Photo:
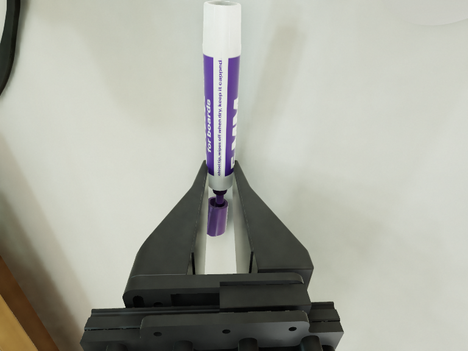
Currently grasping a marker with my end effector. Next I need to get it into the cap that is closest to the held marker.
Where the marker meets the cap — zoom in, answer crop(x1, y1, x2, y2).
crop(170, 140, 270, 240)
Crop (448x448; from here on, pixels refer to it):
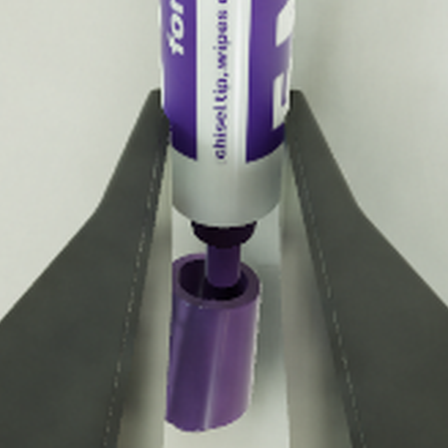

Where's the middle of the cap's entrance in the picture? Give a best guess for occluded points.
[212, 279]

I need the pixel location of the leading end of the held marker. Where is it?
[222, 284]

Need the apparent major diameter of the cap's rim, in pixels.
72 px

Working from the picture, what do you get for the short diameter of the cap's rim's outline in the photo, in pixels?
42 px

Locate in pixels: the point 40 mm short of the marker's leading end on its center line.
[226, 64]

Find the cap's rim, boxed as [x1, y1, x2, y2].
[177, 258, 247, 301]

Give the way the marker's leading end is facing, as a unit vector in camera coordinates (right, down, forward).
[-0.04, 0.77, 0.64]

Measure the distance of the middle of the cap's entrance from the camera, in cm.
18.3 cm

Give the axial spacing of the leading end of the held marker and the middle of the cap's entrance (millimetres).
4.5 mm

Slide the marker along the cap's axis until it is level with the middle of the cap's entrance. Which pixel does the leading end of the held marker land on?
[219, 308]

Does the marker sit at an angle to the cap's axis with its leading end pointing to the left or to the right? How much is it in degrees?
right, 6°

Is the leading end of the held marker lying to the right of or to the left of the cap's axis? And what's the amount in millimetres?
right, 1.7 mm

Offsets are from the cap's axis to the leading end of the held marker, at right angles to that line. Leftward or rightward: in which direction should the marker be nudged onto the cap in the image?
Leftward

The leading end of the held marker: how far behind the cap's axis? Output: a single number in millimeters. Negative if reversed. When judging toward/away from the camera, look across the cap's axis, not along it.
-7.3

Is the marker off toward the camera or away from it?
toward

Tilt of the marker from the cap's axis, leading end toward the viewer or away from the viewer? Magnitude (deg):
away, 11°

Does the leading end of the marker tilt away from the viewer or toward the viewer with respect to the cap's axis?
away
